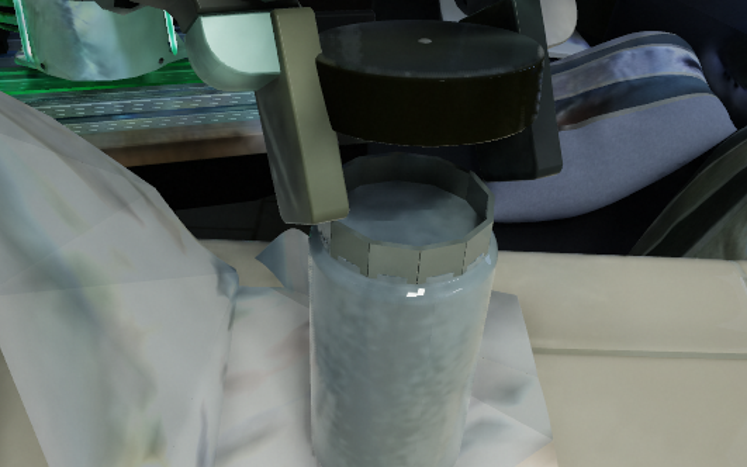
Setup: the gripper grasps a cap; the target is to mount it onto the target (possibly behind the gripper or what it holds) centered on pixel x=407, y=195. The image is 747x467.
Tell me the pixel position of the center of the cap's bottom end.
(422, 106)
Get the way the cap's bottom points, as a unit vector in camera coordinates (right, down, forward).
[-0.02, 0.88, 0.47]
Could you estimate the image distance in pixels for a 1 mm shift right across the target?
4.6
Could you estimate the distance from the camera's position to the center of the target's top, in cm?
14.1 cm
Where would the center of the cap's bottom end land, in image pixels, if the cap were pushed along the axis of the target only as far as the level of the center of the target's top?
(413, 199)
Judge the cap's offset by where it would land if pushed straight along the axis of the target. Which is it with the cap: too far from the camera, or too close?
Too close to the camera, 1.4 mm.
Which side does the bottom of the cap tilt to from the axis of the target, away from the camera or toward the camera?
toward
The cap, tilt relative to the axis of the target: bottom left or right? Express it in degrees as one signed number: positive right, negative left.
3.7
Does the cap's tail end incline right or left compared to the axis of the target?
left
